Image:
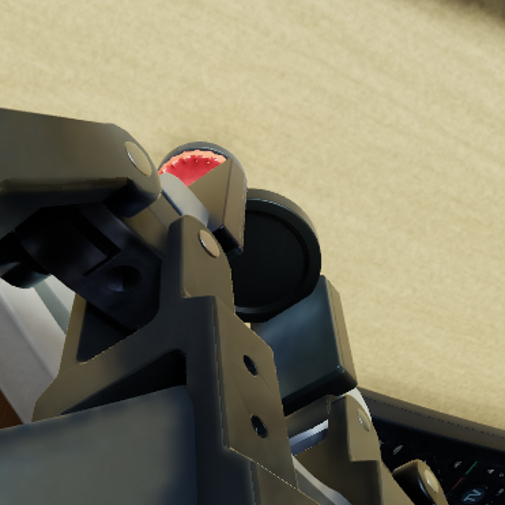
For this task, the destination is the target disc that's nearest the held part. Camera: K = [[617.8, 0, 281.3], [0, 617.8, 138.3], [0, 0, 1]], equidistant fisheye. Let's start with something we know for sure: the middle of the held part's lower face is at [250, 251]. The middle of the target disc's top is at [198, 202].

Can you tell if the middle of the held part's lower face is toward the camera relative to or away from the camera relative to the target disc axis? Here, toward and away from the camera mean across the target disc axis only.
toward
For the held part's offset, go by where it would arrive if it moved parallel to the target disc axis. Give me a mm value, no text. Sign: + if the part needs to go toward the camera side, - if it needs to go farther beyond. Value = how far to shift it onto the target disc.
-10.4
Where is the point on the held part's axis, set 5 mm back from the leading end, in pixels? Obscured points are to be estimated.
[250, 261]
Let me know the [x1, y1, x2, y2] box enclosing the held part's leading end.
[183, 187, 319, 309]
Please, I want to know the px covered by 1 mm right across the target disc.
3.1
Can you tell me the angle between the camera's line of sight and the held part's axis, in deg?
27
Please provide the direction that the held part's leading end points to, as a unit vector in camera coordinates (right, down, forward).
[-0.02, -0.28, 0.96]
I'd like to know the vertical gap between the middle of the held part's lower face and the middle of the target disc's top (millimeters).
56.7
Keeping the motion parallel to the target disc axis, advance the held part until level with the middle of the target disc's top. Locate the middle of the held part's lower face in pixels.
[243, 173]
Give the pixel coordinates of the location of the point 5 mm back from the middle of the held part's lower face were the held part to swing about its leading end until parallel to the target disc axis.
[251, 261]
